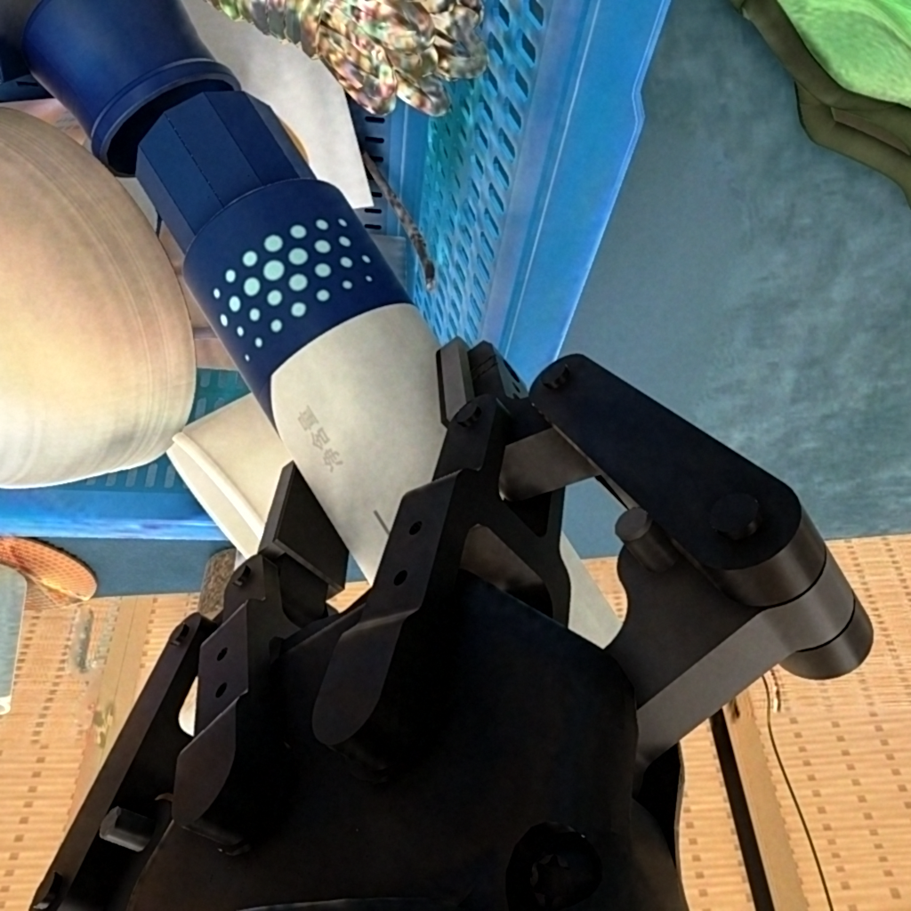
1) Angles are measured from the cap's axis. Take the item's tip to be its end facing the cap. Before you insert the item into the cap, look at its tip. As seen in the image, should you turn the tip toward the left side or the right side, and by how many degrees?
The left side, 3 degrees

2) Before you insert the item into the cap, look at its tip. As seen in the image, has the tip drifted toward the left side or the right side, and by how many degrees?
The right side, 3 degrees

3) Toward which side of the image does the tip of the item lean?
Right

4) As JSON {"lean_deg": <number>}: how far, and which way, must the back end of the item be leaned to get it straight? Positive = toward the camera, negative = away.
{"lean_deg": -17}

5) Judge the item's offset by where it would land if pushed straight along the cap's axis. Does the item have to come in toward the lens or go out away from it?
out

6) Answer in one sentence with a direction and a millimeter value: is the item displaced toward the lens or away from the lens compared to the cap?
It is displaced 18 mm toward the lens.

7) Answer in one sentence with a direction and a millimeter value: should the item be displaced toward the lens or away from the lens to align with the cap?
It should be displaced 18 mm away from the lens.
